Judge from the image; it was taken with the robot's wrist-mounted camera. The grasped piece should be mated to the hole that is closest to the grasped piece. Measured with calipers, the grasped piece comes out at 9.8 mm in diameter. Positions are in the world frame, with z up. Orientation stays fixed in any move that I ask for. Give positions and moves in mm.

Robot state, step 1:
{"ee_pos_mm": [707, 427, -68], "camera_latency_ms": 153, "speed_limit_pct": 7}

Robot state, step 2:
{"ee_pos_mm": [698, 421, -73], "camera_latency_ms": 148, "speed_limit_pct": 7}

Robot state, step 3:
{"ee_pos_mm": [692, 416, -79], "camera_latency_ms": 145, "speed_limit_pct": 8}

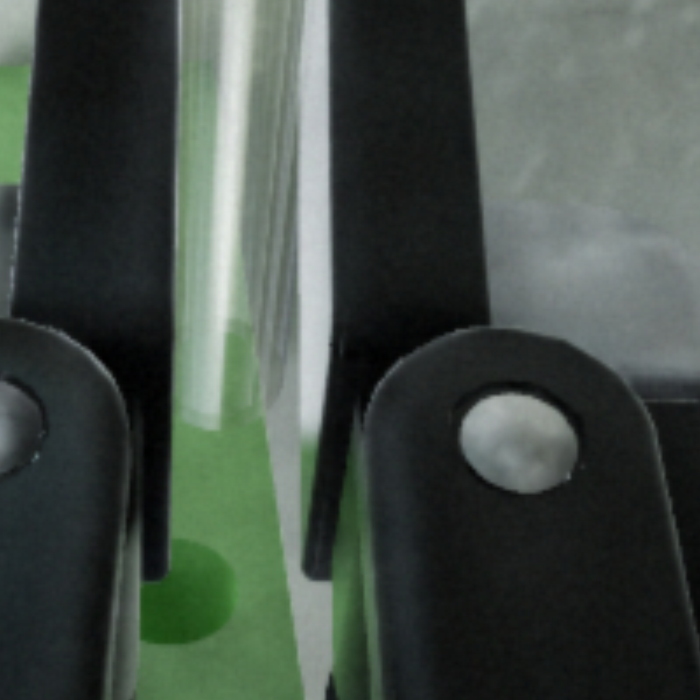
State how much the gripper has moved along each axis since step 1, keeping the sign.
[-15, -11, -11]

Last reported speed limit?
8%
